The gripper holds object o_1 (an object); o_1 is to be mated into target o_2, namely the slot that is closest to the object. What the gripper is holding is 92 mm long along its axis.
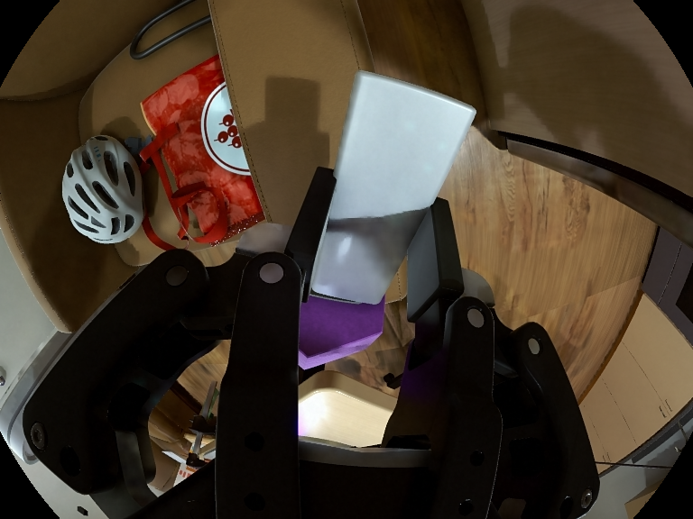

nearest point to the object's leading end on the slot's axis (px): (322, 283)
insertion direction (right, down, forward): [-0.19, 0.55, 0.81]
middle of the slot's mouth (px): (322, 284)
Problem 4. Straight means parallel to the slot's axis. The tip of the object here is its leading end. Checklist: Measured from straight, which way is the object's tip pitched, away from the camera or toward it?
The tip is pitched 7° toward the camera.
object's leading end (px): (346, 293)
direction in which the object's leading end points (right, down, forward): [-0.20, 0.64, 0.74]
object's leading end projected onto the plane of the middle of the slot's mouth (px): (345, 294)
